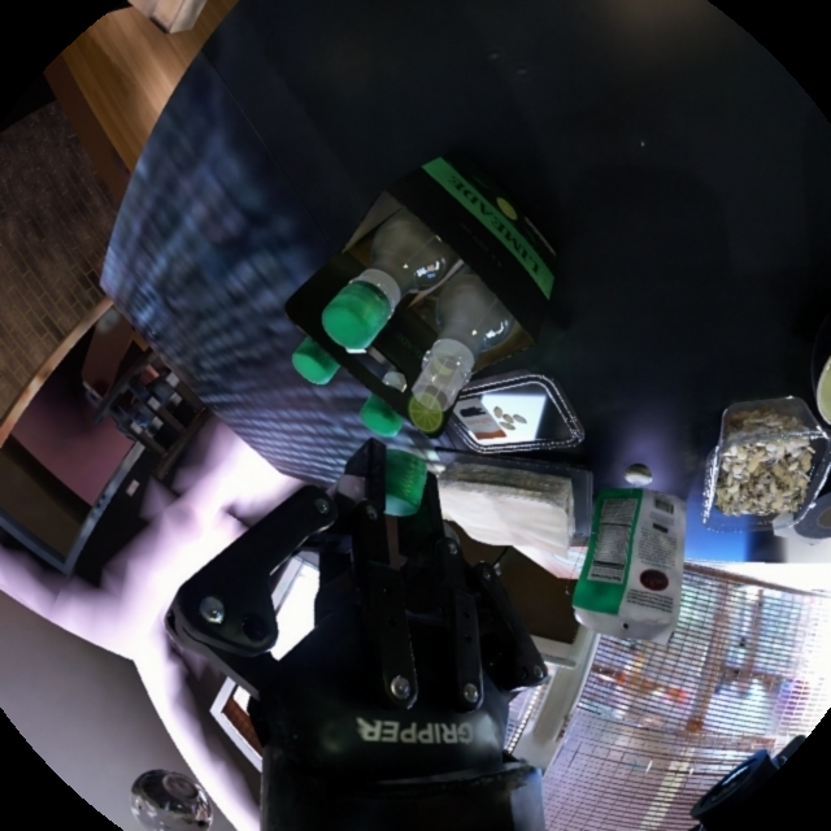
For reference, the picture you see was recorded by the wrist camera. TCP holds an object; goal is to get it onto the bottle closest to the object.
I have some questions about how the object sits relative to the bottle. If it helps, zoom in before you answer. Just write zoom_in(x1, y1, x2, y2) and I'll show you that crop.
zoom_in(290, 320, 500, 530)
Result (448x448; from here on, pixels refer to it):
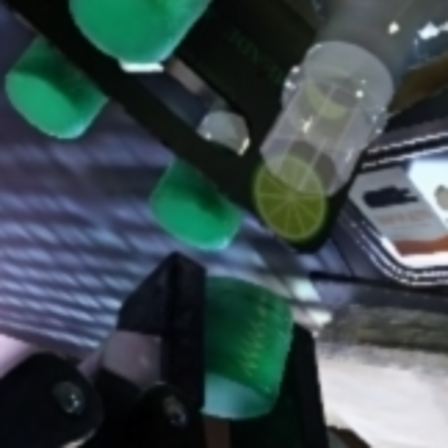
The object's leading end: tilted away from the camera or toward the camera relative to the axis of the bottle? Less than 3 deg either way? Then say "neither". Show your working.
If it were straight, the object would be seen about 68° from end-on
It's seen about 62° from end-on
Its tail end leans 68 - 62 = 6° toward the camera, so its leading end points away from the camera
Final answer: away
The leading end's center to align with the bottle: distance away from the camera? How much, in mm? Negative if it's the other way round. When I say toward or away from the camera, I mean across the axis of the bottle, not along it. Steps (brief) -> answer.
Leading end at [235, 307], bottle at [302, 165]
Gap along the axis ≈ 33.4 mm
Pushed straight on, it lands at [296, 189]
Its miss has a component of 23.5 px away from the camera
Scale that way ≈ 2.39 px/mm
Offset = 23.5 / 2.39 = 9.8 mm
Final answer: -9.8
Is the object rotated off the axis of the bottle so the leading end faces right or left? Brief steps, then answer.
Leading end at [235, 307]
20 mm back along its center line: [212, 392]
If it were straight, that would be at [193, 388]
The difference has a component of 19.0 px right
At about 4.98 px/mm, that's 19.0 / 4.98 = 3.8 mm
Its tail end leans asin(3.8 / 20) = 11° that way, so its leading end points left
Final answer: left
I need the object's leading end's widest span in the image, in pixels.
119 px
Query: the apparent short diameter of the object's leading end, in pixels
56 px
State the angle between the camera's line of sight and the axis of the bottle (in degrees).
56 deg
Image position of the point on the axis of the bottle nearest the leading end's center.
[238, 288]
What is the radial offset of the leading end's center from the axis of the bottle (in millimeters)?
9.9 mm
